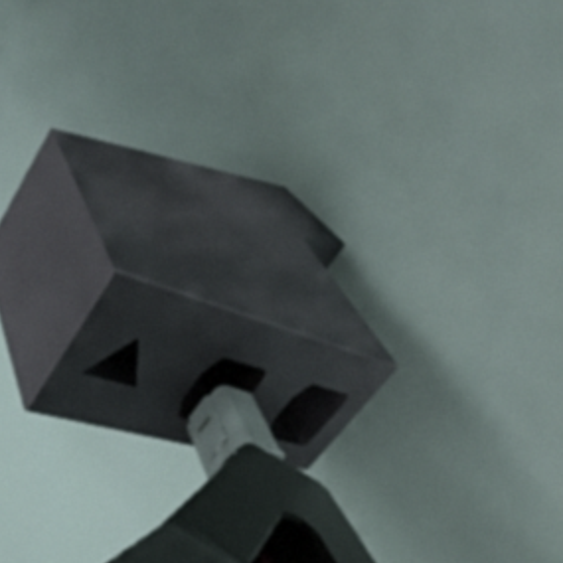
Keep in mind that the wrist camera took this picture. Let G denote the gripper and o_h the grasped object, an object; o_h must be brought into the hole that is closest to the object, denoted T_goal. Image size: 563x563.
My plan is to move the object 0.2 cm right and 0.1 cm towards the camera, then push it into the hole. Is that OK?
Not yet. Tilt the object's tail end 3° away from the camera, pivoting on its leading end. Then make that move, and guide it straight in.
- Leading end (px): [217, 411]
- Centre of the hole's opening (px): [220, 393]
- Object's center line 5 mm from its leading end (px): [227, 433]
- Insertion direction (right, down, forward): [-0.32, -0.65, 0.69]
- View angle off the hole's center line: 50°
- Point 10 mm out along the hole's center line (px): [242, 436]
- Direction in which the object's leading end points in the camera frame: [-0.29, -0.63, 0.72]
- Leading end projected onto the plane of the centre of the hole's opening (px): [212, 402]
